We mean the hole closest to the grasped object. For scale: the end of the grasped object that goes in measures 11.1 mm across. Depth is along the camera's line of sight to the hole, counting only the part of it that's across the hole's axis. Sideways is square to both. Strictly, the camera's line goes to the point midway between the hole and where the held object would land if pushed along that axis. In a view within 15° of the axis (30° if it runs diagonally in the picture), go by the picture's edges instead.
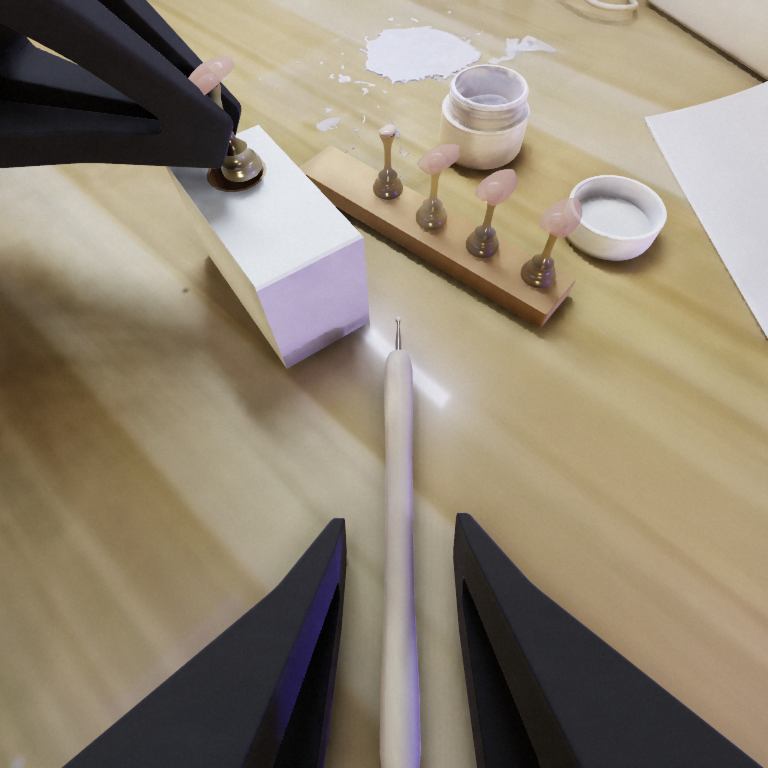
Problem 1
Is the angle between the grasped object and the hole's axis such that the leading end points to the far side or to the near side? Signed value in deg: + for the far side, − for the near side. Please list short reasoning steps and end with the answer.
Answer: If it were straight, the grasped object would be seen about 55° from end-on
It's seen about 58° from end-on
Its tail end leans 58 - 55 = 3° to the far side, so its leading end points to the near side
=> -3
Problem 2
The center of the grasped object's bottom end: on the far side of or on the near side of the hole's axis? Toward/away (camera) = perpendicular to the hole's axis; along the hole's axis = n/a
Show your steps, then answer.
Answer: Leading end at (243, 169), hole at (236, 171)
Gap along the axis ≈ 3.1 mm
Pushed straight in, it lands at (246, 179)
Its miss has a component of 9.7 px to the near side
Scale that way ≈ 2.25 px/mm
Offset = 9.7 / 2.25 = 4.3 mm
=> near side
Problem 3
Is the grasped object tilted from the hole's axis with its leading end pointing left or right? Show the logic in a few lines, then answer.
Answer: Leading end at (243, 169)
20 mm back along its center line: (212, 96)
If it were straight, that would be at (219, 96)
The difference has a component of 6.8 px left
At about 4.19 px/mm, that's 6.8 / 4.19 = 1.6 mm
Its tail end leans asin(1.6 / 20) = 5° that way, so its leading end points right
=> right
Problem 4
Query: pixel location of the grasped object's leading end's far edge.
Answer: (239, 158)
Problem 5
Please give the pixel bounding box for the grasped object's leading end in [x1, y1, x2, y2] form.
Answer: [224, 157, 262, 182]
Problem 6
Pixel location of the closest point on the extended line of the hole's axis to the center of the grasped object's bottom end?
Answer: (233, 162)
